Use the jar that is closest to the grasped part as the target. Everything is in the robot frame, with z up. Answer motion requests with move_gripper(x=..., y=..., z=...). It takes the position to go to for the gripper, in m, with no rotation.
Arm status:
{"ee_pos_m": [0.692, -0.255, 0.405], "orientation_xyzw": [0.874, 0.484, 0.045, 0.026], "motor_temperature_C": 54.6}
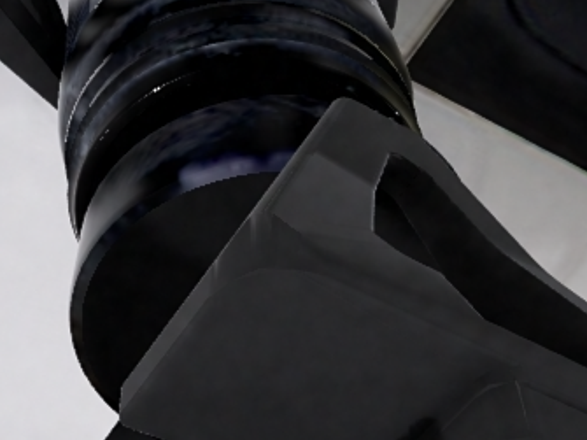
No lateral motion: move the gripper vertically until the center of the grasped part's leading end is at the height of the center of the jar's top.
move_gripper(x=0.692, y=-0.255, z=0.402)

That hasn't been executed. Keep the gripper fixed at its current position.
move_gripper(x=0.692, y=-0.255, z=0.405)
